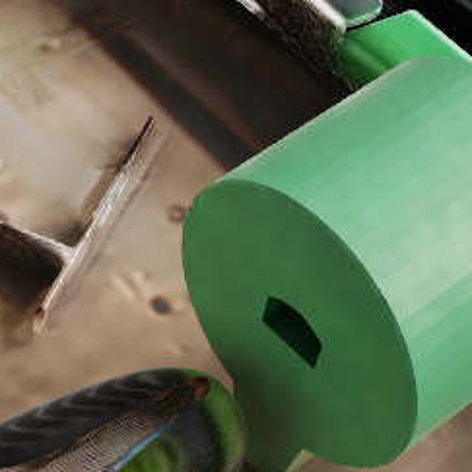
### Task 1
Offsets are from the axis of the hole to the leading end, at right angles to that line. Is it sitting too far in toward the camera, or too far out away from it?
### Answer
Too far out away from it
